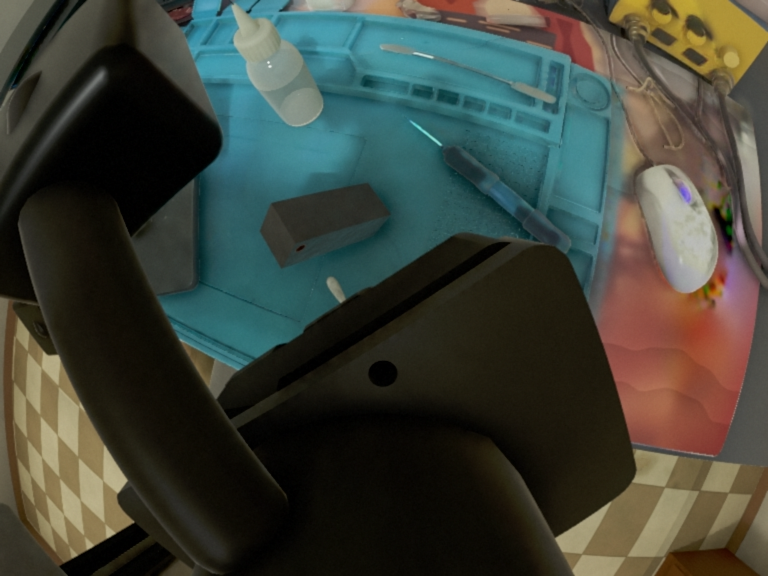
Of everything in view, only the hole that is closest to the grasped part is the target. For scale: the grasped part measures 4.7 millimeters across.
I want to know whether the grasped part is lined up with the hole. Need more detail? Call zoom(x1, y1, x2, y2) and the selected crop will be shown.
zoom(290, 200, 420, 330)
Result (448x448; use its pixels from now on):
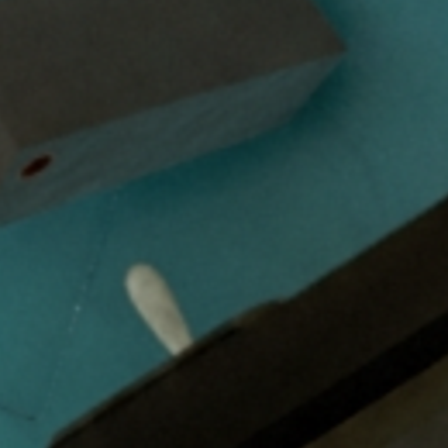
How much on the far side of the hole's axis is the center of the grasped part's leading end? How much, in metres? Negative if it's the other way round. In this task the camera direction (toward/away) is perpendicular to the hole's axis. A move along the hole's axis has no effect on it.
-0.0126
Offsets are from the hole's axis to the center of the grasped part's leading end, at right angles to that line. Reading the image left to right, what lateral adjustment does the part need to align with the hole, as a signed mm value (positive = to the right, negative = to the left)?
-4.0 mm
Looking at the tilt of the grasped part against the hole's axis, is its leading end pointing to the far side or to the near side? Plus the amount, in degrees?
0 degrees
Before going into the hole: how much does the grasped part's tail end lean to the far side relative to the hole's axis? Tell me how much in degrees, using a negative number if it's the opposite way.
0
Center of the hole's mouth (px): [36, 166]
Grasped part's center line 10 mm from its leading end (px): [172, 330]
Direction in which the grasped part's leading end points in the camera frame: [-0.53, -0.84, 0.15]
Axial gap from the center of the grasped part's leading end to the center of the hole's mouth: 0.0240 m
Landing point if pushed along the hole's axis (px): [43, 123]
